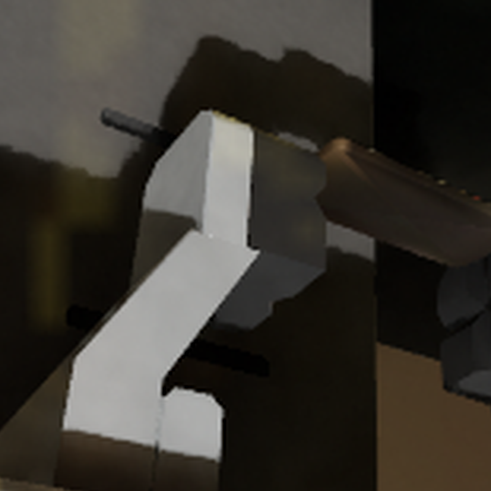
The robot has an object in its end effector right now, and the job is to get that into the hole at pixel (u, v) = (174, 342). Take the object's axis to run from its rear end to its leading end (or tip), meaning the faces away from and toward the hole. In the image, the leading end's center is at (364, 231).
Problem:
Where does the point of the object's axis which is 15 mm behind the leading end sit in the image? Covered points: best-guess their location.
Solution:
(437, 189)

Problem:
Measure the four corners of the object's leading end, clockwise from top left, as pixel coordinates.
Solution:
(265, 185), (453, 259), (453, 272), (263, 199)

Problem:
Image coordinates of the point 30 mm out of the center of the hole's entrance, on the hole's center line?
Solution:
(298, 264)

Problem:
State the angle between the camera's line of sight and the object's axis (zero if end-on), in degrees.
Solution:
42 degrees

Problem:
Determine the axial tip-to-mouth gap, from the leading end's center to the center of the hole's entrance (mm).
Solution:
30 mm

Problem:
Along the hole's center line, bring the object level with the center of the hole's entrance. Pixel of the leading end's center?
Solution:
(237, 309)

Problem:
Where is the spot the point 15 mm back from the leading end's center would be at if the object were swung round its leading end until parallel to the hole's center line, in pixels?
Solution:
(441, 183)

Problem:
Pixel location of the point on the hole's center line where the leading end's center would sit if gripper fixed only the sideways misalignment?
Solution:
(300, 263)

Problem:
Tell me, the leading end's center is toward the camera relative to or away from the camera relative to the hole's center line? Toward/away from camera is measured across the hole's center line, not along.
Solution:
away

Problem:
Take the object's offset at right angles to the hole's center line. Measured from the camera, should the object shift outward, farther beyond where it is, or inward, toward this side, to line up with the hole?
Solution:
Inward

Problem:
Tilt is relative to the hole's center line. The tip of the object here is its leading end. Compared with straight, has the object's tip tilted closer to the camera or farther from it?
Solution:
Farther from the camera.

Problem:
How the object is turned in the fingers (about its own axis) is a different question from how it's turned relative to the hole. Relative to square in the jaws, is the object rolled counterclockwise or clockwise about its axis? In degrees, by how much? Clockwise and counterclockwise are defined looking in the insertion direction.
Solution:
clockwise, 1 degree

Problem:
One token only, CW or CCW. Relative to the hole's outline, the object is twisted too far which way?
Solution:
CW

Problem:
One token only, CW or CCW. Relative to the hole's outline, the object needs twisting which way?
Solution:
CCW
